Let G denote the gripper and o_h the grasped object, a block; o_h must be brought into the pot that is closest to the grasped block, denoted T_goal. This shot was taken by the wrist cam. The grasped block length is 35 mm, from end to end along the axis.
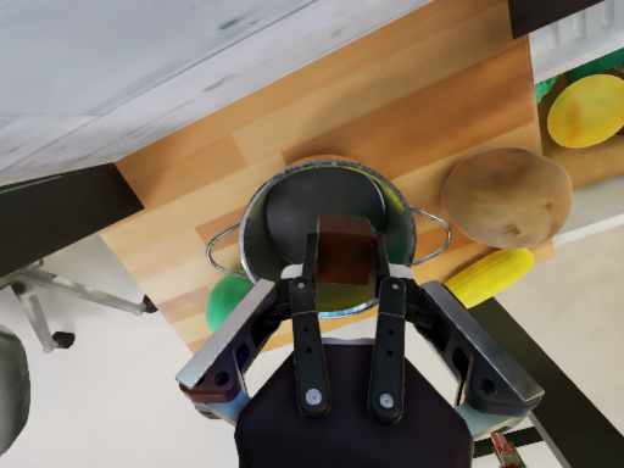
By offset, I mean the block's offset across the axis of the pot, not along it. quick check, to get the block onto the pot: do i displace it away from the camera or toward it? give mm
away from the camera, 8.5 mm

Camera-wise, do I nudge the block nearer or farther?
farther

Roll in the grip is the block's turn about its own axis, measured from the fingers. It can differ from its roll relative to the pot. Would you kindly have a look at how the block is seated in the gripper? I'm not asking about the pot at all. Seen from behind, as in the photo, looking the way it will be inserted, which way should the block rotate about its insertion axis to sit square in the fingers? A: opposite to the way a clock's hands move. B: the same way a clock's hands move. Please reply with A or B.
A

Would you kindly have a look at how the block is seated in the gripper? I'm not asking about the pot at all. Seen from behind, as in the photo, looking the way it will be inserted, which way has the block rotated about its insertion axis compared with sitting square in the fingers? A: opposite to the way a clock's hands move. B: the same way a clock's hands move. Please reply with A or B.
B

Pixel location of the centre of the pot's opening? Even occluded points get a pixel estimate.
[326, 249]

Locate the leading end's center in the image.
[340, 237]

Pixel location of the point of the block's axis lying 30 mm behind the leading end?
[343, 257]

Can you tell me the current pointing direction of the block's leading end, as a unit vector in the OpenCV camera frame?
[0.01, -0.40, 0.92]

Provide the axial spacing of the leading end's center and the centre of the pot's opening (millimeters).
0.7 mm

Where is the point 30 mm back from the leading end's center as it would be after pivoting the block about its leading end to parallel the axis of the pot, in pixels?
[343, 257]

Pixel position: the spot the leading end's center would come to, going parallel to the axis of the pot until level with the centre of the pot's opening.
[340, 237]
